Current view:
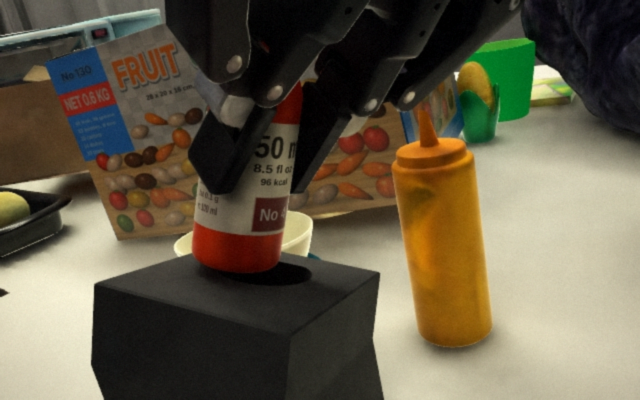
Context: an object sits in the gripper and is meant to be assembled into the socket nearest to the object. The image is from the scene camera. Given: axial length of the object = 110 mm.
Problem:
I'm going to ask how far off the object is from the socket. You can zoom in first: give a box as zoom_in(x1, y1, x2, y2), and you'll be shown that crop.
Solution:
zoom_in(130, 90, 380, 340)
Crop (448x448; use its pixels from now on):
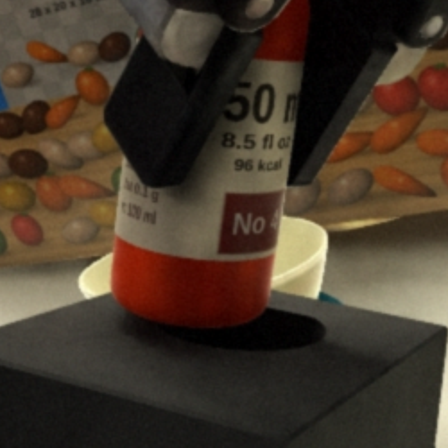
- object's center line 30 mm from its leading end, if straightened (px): (199, 162)
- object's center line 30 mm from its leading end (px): (205, 164)
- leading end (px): (188, 306)
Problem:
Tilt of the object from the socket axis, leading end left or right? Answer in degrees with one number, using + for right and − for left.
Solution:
-2
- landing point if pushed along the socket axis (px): (187, 321)
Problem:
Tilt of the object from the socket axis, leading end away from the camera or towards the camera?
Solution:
away
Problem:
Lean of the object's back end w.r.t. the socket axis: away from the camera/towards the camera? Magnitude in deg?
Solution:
towards, 2 degrees
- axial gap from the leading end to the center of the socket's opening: 3.1 mm
